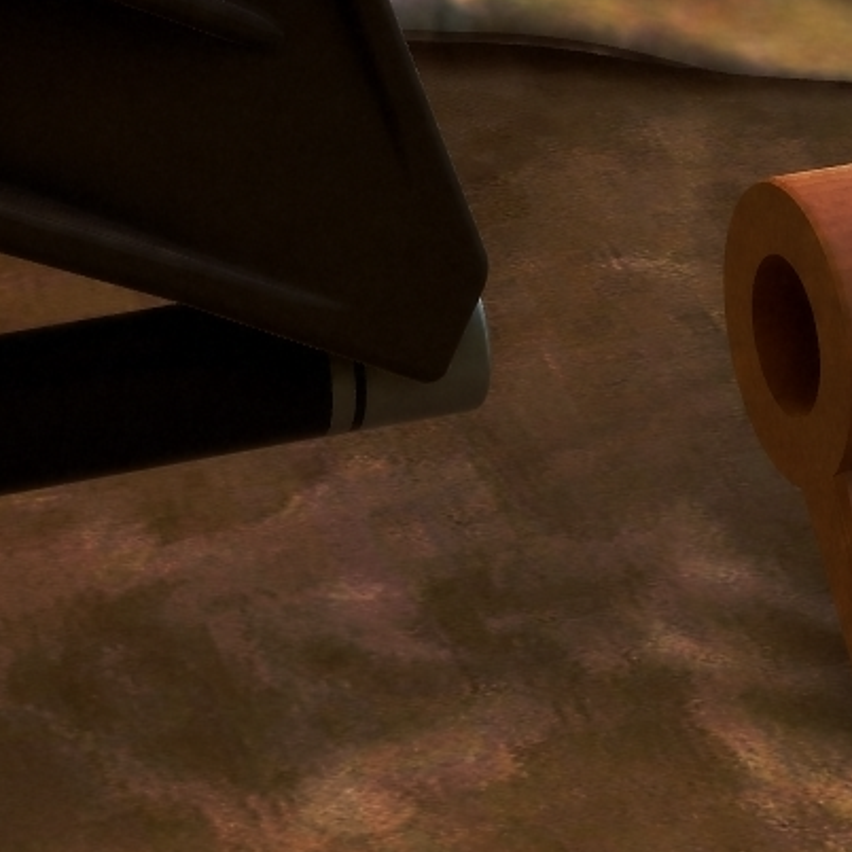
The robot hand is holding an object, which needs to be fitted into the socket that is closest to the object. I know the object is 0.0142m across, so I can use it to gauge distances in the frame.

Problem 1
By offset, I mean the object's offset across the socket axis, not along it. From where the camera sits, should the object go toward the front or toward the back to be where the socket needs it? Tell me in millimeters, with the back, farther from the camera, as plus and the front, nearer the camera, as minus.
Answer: -1 mm

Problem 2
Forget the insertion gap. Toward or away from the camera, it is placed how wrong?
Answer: Too far away from the camera

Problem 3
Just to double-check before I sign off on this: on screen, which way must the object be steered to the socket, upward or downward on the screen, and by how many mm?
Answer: Downward, 5 mm
